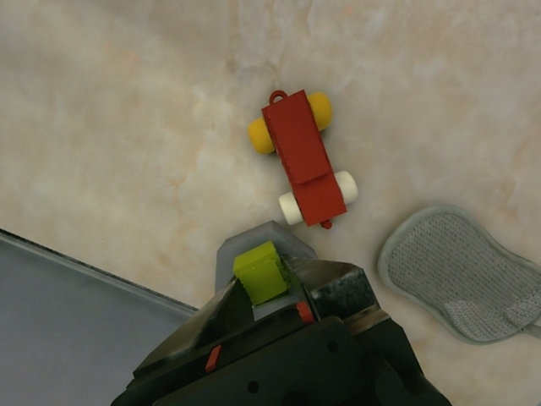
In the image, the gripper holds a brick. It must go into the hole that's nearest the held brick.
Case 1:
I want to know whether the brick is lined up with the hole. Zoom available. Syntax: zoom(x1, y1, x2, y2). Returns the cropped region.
zoom(160, 170, 340, 350)
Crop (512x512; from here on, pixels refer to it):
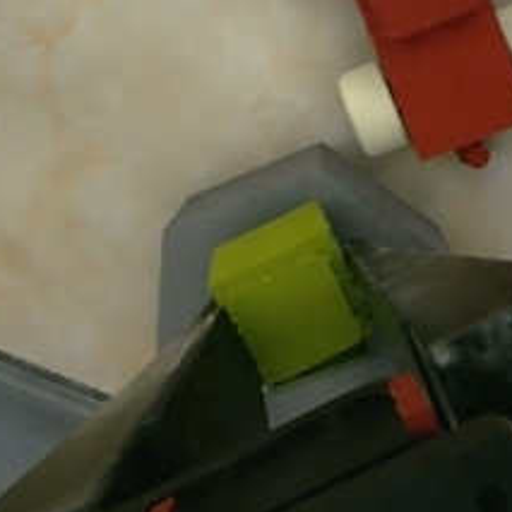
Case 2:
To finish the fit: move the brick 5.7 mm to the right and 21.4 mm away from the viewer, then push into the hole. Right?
Not yet. Swing the brick's rear end 9° to the left and 2° away from the viewer, pivoting on its leading end. Then make that move, and push it straight in.
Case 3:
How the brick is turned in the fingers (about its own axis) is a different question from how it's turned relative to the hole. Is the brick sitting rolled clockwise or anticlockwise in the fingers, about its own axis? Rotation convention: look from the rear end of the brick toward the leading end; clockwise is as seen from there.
Anticlockwise
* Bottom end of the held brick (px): [288, 270]
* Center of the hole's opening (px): [300, 327]
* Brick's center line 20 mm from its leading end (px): [295, 312]
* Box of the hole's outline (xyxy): [230, 263, 370, 387]
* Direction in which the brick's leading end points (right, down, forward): [-0.13, -0.16, 0.98]
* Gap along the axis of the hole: 5.6 mm
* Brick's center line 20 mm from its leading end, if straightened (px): [281, 313]
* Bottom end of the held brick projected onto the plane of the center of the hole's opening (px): [290, 260]
